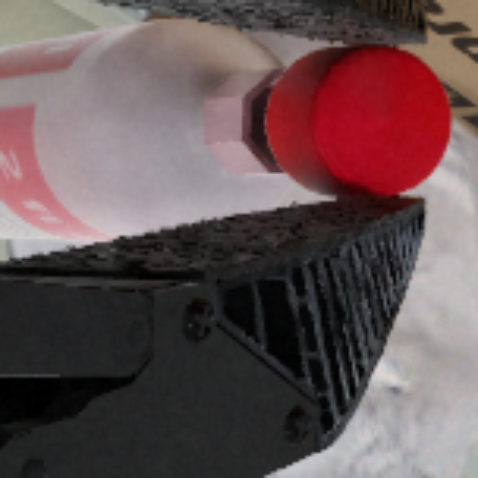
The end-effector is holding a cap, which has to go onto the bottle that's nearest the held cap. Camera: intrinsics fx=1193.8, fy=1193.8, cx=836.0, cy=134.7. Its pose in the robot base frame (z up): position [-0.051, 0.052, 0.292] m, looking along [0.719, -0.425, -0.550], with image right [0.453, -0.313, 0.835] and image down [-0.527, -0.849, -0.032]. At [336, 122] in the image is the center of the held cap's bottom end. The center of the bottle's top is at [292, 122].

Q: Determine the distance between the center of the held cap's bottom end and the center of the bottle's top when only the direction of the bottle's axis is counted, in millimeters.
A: 17.1 mm
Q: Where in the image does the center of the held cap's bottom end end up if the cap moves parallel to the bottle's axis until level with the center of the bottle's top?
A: [275, 126]
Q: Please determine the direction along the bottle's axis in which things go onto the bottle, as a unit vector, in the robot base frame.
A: [0.00, 0.00, -1.00]
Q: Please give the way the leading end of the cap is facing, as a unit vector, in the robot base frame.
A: [0.10, -0.04, -0.99]
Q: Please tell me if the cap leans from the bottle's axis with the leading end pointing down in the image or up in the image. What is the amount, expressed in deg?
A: up, 1 degree
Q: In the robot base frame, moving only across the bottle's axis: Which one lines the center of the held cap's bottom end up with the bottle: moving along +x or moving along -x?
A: +x
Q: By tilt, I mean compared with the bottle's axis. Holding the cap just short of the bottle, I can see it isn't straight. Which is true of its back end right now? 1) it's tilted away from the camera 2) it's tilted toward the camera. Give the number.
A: 2
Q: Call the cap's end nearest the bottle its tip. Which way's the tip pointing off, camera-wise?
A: Away from the camera.
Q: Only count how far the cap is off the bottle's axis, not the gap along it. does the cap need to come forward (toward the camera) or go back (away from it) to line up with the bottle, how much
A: back, 3.2 mm
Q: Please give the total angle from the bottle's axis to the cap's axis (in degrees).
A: 6 degrees
